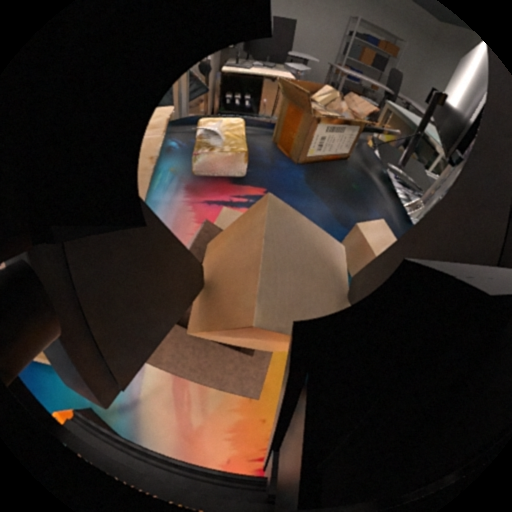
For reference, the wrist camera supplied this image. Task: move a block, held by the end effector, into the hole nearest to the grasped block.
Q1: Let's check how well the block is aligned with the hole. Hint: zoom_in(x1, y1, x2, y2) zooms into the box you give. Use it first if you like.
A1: zoom_in(90, 150, 330, 390)
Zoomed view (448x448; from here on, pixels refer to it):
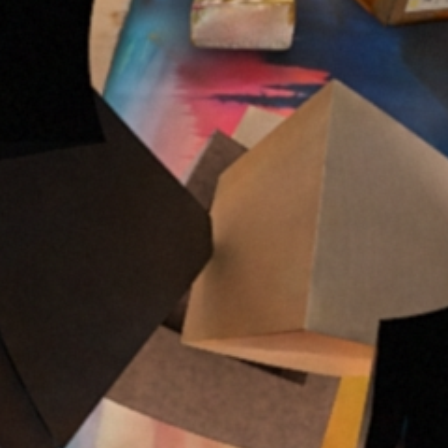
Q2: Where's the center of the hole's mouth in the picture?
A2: (261, 285)
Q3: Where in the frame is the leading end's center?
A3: (278, 280)
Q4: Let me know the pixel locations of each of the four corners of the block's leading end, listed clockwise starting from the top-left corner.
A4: (219, 174), (348, 233), (335, 376), (180, 343)
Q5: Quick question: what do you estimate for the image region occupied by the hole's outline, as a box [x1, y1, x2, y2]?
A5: [155, 180, 342, 386]
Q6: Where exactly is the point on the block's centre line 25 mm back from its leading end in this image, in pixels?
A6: (325, 265)
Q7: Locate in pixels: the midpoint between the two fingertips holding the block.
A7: (347, 245)
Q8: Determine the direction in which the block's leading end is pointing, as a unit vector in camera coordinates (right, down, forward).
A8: [-0.60, 0.34, 0.72]
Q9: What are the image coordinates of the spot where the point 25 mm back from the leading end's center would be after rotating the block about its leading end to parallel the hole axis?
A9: (321, 266)
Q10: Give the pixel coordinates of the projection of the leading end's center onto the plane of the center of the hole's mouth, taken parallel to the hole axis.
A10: (261, 285)
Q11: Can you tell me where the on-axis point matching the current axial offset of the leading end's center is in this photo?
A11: (278, 280)
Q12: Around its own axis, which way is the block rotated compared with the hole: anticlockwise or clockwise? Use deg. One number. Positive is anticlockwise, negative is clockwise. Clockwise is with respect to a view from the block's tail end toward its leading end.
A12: 10
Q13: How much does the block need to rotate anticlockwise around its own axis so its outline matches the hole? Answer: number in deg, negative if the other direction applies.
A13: -10
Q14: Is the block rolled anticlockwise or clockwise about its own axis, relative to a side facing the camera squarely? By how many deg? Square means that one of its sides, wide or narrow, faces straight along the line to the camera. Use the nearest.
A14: Clockwise, 32°
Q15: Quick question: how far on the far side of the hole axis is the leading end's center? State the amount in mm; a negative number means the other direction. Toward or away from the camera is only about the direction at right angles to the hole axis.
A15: 0.1
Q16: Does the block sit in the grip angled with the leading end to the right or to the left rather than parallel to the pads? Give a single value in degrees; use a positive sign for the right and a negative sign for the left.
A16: -40
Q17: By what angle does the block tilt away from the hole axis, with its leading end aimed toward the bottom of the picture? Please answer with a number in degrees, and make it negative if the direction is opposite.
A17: 0
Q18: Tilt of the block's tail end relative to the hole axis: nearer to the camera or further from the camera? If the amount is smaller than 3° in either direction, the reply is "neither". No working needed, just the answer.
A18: Further
